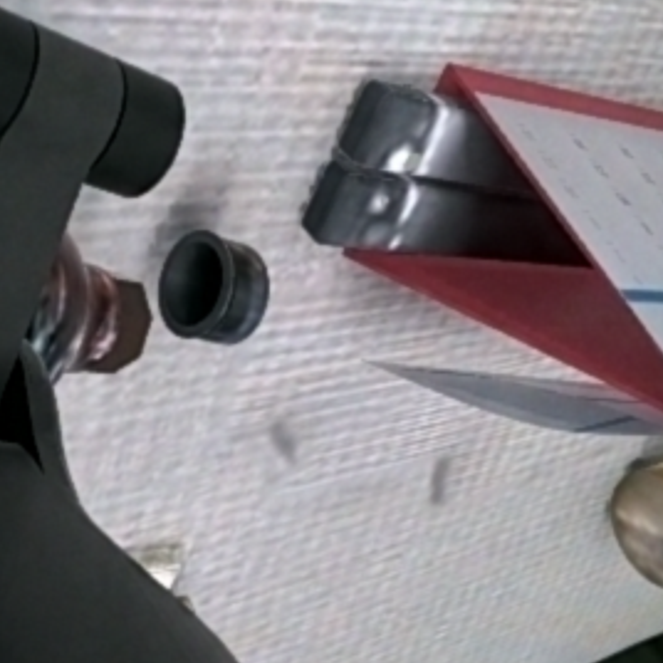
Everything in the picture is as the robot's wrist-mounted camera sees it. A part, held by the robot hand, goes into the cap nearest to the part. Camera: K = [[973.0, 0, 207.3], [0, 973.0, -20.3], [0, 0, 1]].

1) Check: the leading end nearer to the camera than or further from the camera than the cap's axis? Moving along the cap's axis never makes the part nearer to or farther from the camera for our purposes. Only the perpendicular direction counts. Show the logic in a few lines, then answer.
Leading end at (115, 322), cap at (193, 283)
Gap along the axis ≈ 32.2 mm
Pushed straight in, it lands at (203, 341)
Its miss has a component of 22.7 px nearer to the camera
Scale that way ≈ 2.37 px/mm
Offset = 22.7 / 2.37 = 9.6 mm
So: Nearer
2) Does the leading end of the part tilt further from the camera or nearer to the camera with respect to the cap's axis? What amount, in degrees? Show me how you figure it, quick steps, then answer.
Leading end at (115, 322)
20 mm back along its center line: (61, 314)
If it were straight, that would be at (54, 308)
The difference has a component of 7.5 px nearer to the camera
At about 2.33 px/mm, that's 7.5 / 2.33 = 3.2 mm
Its tail end leans asin(3.2 / 20) = 9° that way, so its leading end points further from the camera
So: Further, 9°
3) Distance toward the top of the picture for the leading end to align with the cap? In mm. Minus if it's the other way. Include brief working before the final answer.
Leading end at (115, 322), cap at (193, 283)
Gap along the axis ≈ 32.2 mm
Pushed straight in, it lands at (203, 341)
Its miss has a component of 54.5 px toward the bottom of the picture
Scale that way ≈ 3.67 px/mm
Offset = 54.5 / 3.67 = 14.9 mm
So: 14.9
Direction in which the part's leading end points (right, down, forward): [0.60, 0.35, 0.72]
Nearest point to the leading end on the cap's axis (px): (108, 260)
